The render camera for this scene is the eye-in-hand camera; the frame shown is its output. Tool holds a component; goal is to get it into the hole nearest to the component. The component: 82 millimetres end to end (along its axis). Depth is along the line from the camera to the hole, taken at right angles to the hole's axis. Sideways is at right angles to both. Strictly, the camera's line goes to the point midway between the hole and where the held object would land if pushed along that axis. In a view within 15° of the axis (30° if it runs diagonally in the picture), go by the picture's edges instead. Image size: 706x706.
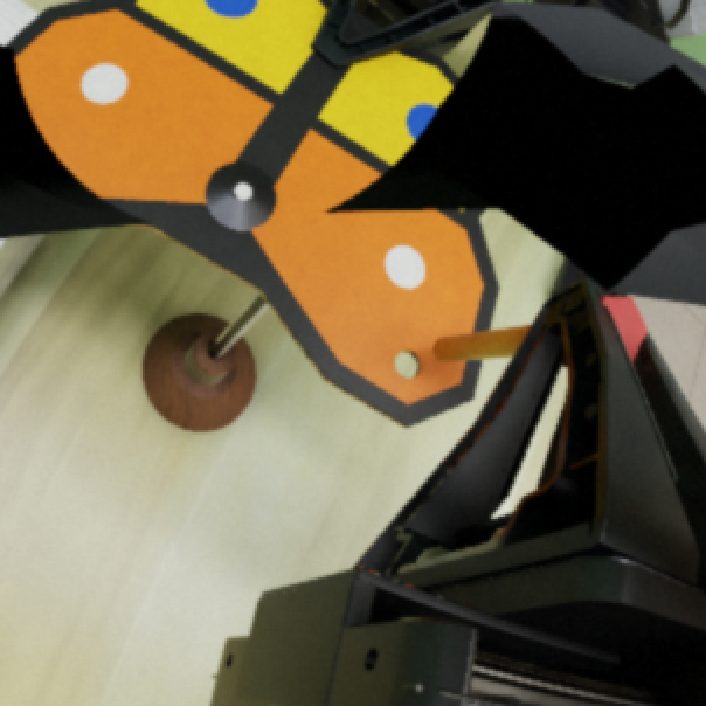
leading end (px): [442, 349]
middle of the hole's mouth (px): [407, 364]
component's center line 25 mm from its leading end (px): [483, 345]
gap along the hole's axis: 16.4 mm
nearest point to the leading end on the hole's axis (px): [431, 353]
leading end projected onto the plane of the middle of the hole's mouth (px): [418, 360]

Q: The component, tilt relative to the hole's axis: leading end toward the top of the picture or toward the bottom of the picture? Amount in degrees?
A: up, 8°

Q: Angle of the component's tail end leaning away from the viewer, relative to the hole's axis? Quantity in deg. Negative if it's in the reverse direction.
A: -5

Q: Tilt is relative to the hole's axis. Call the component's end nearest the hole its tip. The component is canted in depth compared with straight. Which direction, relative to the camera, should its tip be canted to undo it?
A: Toward the camera

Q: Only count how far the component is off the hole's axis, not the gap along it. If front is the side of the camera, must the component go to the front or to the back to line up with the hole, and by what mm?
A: To the front, 4.3 mm.

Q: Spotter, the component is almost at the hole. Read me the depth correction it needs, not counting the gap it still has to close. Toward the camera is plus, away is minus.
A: +4.3 mm
